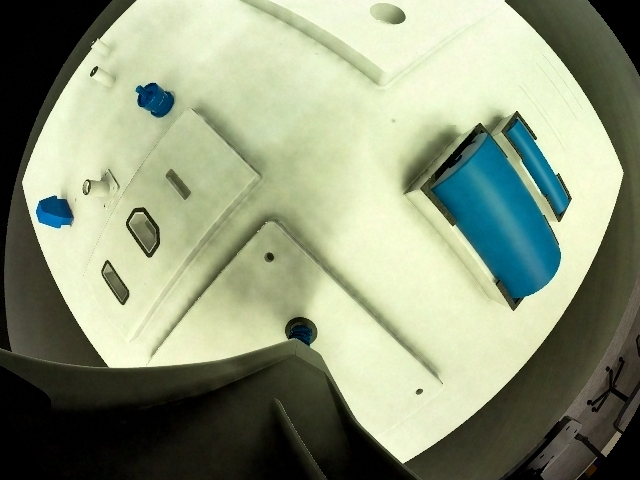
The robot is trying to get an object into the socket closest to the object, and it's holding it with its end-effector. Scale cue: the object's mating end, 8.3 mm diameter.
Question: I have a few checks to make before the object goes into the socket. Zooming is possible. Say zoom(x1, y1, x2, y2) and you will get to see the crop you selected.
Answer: zoom(260, 280, 360, 380)
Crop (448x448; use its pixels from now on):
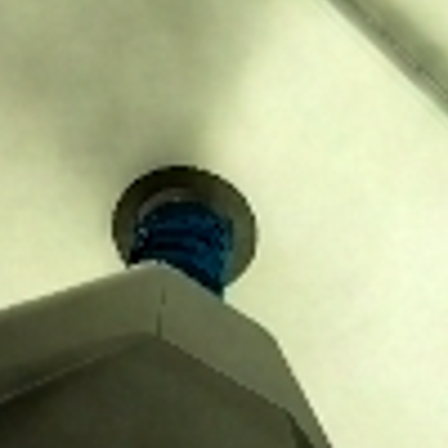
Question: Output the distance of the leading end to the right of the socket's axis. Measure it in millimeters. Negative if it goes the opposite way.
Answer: 0.1
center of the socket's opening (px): (184, 233)
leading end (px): (183, 239)
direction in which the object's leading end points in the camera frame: [0.04, -0.13, 0.99]
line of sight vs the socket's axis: 26°
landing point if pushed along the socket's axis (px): (185, 233)
